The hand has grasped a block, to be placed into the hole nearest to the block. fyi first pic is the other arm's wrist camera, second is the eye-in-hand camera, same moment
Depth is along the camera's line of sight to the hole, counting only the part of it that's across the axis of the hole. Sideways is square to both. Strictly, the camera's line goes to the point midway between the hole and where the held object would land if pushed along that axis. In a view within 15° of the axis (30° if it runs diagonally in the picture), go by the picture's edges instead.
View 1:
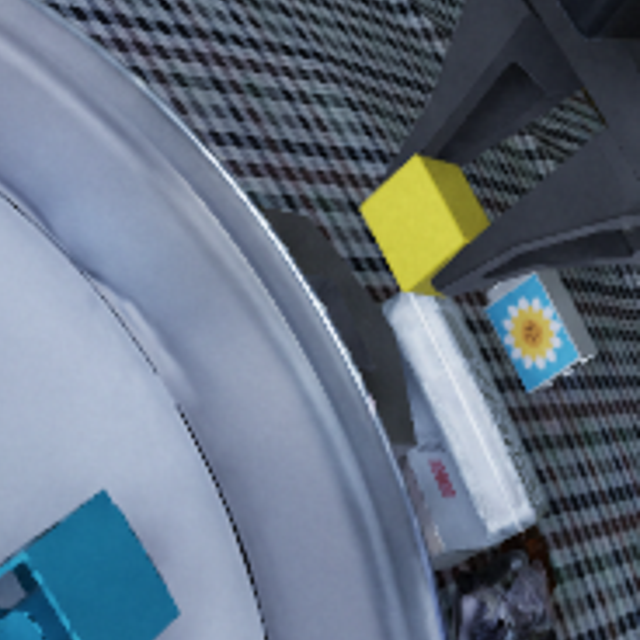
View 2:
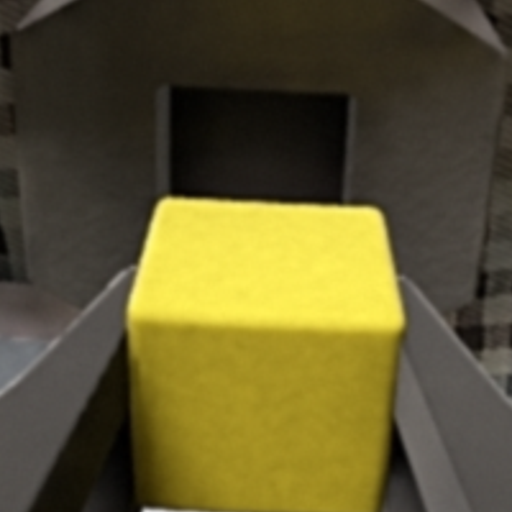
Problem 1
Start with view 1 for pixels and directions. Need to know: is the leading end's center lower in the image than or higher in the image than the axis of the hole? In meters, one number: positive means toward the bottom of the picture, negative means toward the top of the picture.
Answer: -0.0029
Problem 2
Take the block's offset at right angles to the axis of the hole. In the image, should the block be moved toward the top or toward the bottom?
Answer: Bottom
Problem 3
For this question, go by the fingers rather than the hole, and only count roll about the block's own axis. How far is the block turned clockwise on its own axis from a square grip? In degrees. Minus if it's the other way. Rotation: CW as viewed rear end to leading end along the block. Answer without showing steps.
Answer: 1
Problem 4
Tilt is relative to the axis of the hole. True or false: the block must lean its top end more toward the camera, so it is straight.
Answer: False
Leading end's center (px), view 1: (401, 253)
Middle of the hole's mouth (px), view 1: (332, 321)
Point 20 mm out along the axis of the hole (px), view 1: (377, 286)
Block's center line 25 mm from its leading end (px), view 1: (457, 205)
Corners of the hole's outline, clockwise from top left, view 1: (285, 270), (333, 278), (377, 371), (331, 366)
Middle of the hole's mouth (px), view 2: (253, 179)
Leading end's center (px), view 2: (266, 297)
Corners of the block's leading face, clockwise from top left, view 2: (158, 193), (383, 204), (365, 388), (160, 377)
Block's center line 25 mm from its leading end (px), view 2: (259, 416)
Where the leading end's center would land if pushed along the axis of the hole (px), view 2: (273, 181)
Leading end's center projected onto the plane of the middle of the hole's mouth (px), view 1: (328, 311)
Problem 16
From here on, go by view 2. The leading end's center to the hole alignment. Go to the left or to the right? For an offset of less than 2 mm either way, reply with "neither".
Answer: Left
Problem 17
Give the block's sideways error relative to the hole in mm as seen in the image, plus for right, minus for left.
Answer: +3.2 mm
